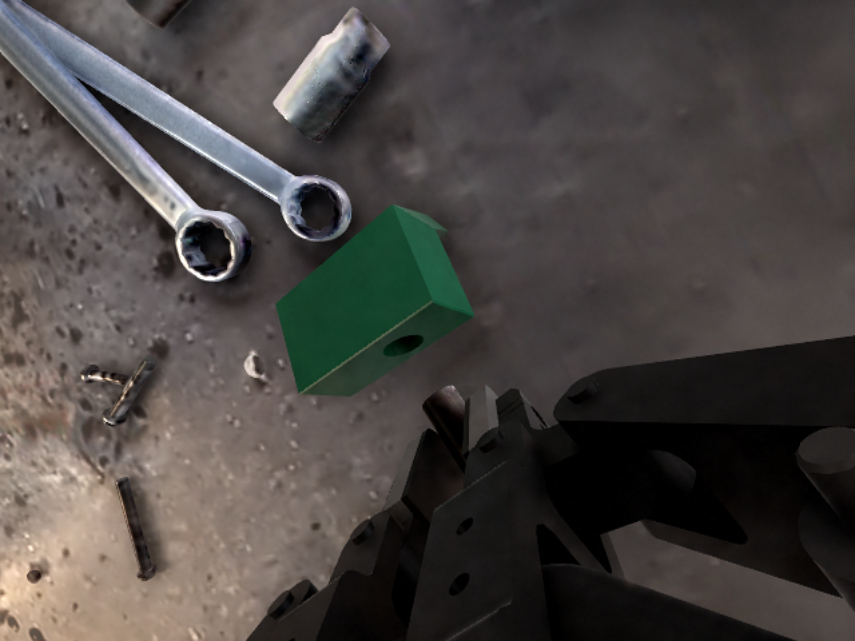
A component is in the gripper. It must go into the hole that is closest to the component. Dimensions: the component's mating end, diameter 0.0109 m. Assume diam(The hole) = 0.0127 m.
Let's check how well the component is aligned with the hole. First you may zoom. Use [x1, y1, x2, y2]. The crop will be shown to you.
[340, 290, 540, 490]
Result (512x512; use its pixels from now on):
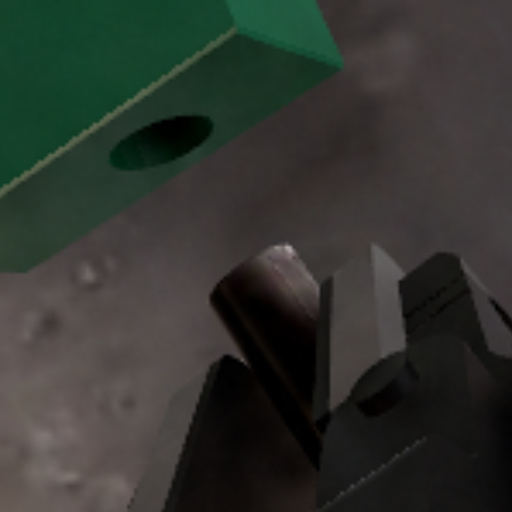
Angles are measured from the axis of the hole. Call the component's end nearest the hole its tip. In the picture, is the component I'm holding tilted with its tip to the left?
Yes
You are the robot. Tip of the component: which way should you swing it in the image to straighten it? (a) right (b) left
a
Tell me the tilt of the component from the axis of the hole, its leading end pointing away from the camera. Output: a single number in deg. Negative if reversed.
2
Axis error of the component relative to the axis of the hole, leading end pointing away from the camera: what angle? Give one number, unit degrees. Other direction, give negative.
2
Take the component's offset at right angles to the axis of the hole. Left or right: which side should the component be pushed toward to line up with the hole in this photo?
left
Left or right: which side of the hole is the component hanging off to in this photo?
right
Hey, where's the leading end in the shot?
(249, 274)
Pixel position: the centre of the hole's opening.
(161, 143)
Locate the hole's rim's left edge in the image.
(108, 163)
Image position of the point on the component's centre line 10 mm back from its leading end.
(300, 350)
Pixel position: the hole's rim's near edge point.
(152, 122)
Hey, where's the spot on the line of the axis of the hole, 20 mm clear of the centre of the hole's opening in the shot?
(221, 302)
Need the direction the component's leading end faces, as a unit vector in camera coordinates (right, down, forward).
[-0.53, -0.73, 0.43]
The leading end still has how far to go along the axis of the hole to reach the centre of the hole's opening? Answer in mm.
18.2 mm
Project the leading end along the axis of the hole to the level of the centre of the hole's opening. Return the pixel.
(193, 131)
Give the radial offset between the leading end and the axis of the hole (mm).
3.9 mm
